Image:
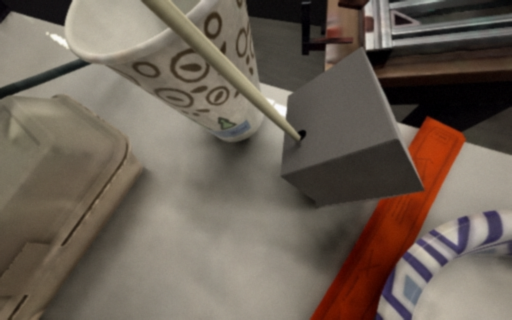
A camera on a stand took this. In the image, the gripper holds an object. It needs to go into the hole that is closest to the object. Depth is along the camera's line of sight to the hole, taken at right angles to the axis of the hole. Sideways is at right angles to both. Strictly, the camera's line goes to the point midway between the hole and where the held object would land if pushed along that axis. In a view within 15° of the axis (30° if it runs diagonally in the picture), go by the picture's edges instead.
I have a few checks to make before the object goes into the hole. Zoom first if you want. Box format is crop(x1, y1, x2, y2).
crop(240, 90, 340, 190)
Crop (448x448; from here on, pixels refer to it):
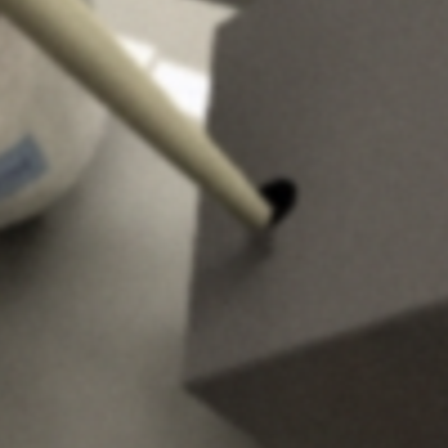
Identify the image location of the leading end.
(261, 220)
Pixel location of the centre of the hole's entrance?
(268, 205)
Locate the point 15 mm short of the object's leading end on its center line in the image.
(162, 123)
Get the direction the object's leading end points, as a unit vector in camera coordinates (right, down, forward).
[0.70, 0.50, 0.52]
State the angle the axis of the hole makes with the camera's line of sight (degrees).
53°
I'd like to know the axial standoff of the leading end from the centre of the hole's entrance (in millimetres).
2 mm
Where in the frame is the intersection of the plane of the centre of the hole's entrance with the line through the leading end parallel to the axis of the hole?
(273, 232)
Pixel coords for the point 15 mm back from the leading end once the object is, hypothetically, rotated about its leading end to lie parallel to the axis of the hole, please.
(161, 125)
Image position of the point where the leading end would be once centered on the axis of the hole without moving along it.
(256, 193)
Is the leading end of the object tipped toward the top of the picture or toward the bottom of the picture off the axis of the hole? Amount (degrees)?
Down, 1°
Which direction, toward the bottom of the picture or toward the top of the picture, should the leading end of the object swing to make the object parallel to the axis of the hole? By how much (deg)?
Up, 1°
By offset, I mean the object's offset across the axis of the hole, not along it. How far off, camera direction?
4 mm too close to the camera.
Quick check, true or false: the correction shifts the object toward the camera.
False
